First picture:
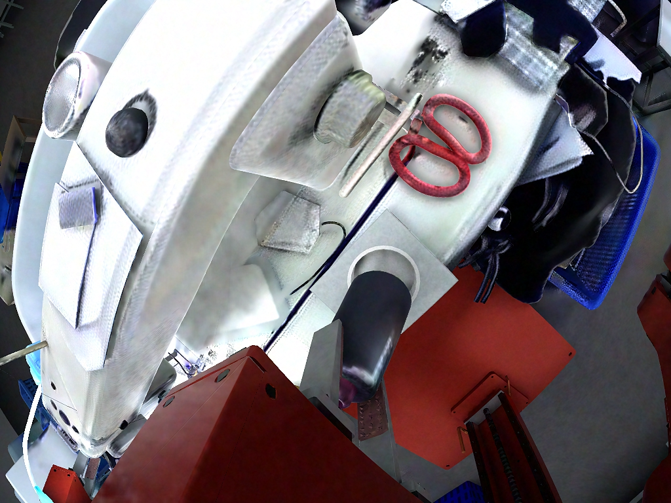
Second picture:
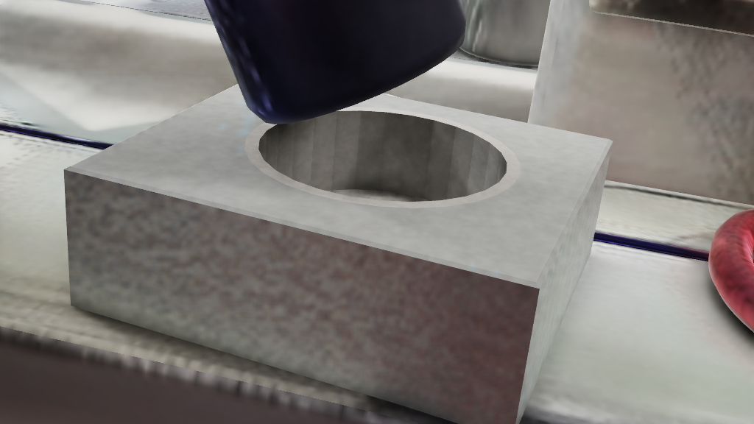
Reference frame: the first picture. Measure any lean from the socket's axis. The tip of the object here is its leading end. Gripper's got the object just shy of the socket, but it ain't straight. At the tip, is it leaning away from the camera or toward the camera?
Toward
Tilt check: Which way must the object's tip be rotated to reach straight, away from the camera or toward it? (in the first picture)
The tip must be rotated 24° away from the camera.
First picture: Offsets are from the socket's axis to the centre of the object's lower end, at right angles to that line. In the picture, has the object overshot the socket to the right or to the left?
It has overshot to the left.
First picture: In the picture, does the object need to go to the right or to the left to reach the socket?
It needs to go to the right.
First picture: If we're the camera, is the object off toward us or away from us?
away from us
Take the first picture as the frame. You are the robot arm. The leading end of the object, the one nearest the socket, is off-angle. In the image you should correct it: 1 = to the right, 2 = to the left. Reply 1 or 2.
2
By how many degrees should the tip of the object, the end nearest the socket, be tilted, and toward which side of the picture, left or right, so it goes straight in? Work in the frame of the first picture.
11° to the left
